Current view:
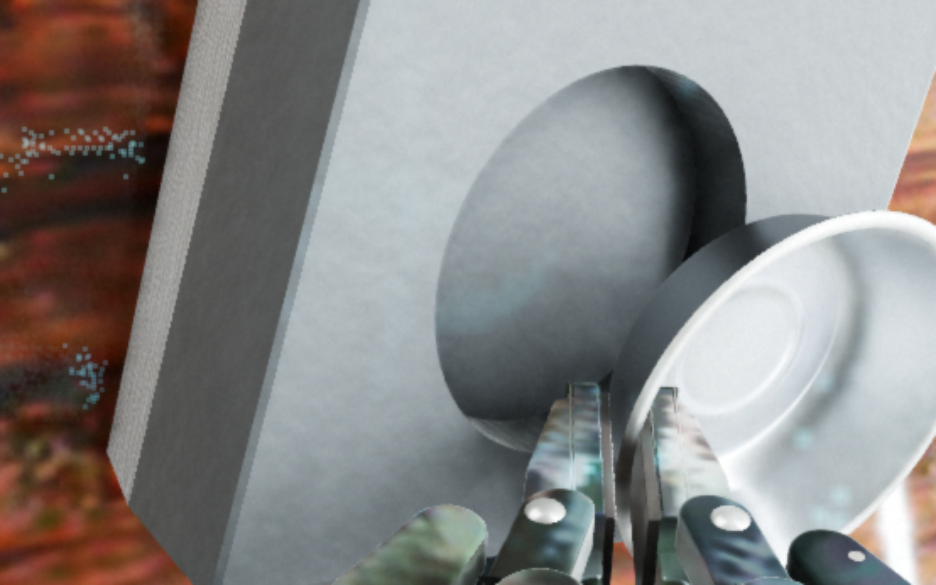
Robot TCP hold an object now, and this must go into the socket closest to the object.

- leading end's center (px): (734, 349)
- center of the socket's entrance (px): (606, 266)
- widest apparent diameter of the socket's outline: 411 px
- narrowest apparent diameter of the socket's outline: 278 px
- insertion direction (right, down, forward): [-0.67, -0.33, 0.67]
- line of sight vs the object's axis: 51 deg
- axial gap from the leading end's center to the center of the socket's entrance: 8 mm
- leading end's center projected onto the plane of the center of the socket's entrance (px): (705, 334)
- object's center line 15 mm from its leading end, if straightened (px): (797, 382)

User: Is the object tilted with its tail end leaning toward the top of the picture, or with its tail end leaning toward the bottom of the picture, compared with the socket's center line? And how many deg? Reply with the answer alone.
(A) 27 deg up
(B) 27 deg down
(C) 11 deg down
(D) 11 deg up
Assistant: C

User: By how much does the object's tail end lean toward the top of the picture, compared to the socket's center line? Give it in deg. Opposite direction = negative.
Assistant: -11

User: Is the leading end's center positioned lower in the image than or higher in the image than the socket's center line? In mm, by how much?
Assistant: 2 mm lower

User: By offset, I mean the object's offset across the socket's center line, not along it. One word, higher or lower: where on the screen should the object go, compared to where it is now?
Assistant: higher

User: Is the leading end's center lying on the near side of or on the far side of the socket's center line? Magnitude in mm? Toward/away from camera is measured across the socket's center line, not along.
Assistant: 33 mm to the far side

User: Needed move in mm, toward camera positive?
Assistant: 33 mm

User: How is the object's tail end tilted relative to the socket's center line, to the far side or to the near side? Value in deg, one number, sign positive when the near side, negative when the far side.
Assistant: 5

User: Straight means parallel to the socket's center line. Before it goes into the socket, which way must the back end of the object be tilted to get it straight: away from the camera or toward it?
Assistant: The back end must be tilted 5° away from the camera.
